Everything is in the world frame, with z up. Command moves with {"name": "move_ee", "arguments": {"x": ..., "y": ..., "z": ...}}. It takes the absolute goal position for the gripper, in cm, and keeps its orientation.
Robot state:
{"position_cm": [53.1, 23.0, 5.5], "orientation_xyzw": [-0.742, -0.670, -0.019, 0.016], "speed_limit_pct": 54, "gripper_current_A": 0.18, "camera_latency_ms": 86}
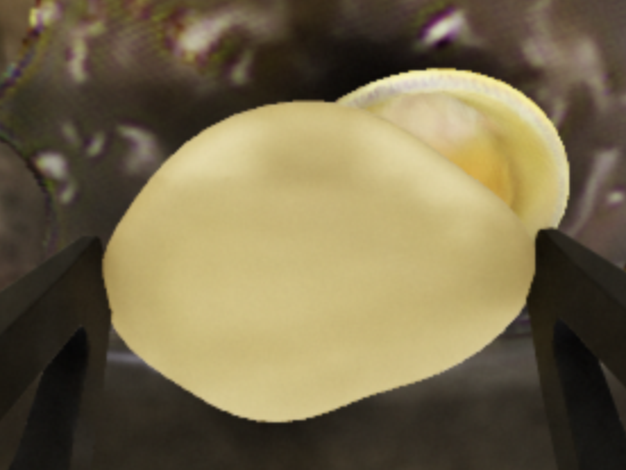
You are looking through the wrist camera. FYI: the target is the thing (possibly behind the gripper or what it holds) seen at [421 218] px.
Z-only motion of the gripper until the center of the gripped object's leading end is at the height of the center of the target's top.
{"name": "move_ee", "arguments": {"x": 53.1, "y": 23.0, "z": 4.5}}
